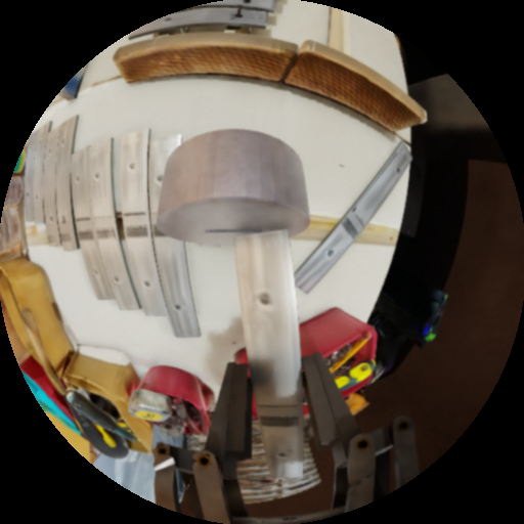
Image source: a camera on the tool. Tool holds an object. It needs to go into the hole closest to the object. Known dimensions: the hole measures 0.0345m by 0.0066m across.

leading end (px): x=260, y=234
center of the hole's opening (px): x=233, y=230
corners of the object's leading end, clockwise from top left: x=232, y=237, x=288, y=229, x=288, y=230, x=235, y=238
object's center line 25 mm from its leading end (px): x=265, y=276
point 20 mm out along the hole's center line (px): x=233, y=264
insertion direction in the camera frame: [-0.04, -0.99, 0.10]
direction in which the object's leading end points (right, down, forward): [-0.11, -0.99, 0.07]
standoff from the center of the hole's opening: 2.9 mm
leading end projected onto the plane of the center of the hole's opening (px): x=260, y=229
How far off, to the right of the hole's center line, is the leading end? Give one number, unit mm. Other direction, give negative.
16.1
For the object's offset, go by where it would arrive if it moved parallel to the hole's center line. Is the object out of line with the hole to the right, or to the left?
right
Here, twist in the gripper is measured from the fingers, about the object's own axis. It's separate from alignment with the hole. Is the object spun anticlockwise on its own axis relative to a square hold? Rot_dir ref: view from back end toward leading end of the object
yes
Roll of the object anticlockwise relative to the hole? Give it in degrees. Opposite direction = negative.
22
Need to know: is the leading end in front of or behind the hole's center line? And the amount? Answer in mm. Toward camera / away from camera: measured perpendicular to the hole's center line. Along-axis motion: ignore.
Unclear from this view: probably between 8.0 mm in front and 2.0 mm behind. I'd look again from closer, or from another side.
